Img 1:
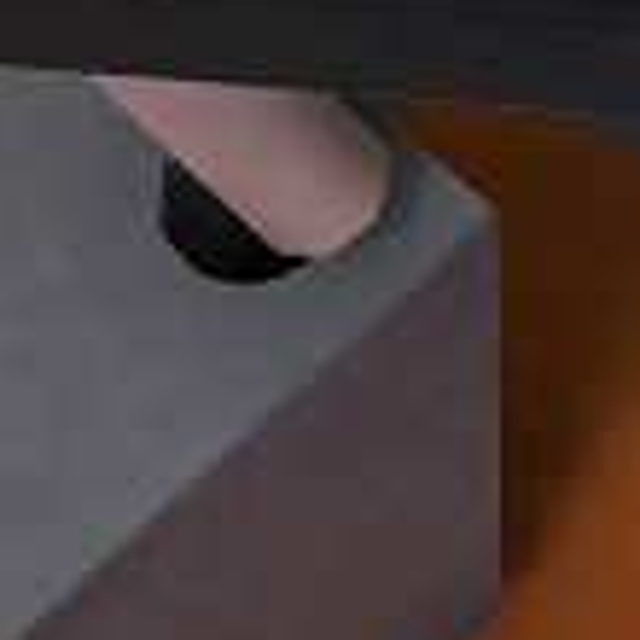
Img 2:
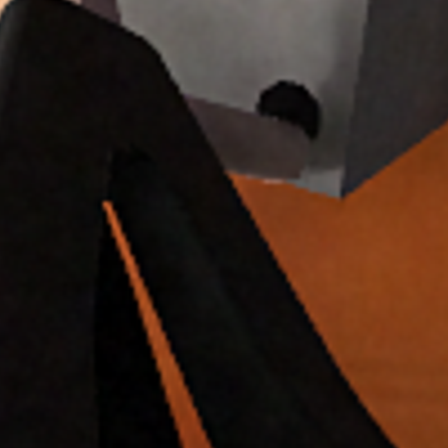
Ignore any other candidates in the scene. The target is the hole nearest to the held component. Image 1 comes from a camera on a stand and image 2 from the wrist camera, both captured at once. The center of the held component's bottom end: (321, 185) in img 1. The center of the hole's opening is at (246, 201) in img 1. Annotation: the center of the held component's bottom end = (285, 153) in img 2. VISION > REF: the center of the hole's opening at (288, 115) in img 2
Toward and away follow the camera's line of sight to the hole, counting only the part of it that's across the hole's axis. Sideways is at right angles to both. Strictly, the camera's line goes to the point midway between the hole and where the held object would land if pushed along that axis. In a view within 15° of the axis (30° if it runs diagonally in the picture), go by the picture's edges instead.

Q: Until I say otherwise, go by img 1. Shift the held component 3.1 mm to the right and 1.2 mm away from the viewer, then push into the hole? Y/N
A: No. That move goes the wrong way. Tilt the held component's rear end 26° to the right and 3° toward the viewer, pivoting on its leading end. Shift the held component 3.1 mm to the left and 1.2 mm away from the viewer. Then push it straight in.
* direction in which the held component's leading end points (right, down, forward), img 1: [0.48, 0.35, 0.80]
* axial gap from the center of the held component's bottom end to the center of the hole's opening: 3.1 mm
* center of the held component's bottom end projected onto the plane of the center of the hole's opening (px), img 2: (298, 145)
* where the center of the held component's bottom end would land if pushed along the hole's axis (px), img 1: (323, 222)
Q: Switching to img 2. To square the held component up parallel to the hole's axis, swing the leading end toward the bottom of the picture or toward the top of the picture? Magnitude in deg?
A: up, 26°
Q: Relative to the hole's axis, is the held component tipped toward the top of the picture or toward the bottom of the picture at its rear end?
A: up
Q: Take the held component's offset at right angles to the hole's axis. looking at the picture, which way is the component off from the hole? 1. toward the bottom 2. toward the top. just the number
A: 1
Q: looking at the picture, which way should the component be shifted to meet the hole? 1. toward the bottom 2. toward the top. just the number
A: 2
